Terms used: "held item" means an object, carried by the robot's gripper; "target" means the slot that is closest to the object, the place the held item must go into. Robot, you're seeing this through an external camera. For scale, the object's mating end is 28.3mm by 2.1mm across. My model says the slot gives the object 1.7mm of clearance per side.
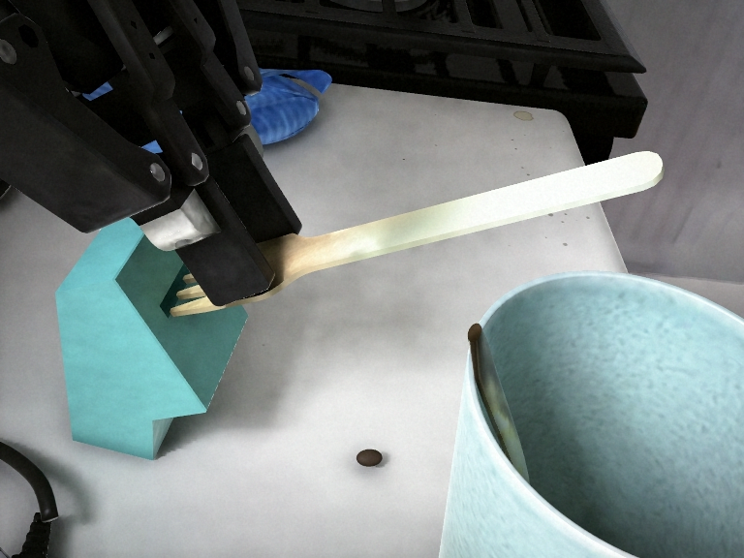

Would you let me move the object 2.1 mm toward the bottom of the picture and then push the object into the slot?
No. That move goes the wrong way. Roll the object 7° clockwise, as seen from its rear end. Move the object 2.1 mm toward the top of the picture. Then push it straight in.

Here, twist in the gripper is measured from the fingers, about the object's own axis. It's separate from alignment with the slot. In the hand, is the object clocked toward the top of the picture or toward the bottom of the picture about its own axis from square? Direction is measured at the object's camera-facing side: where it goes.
down

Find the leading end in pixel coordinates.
(181, 287)

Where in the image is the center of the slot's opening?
(180, 281)

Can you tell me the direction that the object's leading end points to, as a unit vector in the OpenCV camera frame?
[-0.90, 0.21, 0.39]

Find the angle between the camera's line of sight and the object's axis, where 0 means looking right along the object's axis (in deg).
55°

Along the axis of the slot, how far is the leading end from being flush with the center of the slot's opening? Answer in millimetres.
0.3 mm

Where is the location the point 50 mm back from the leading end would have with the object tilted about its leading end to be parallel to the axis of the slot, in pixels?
(312, 259)

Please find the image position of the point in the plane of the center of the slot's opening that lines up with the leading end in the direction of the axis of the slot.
(181, 287)

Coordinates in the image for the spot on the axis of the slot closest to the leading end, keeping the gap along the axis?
(181, 281)
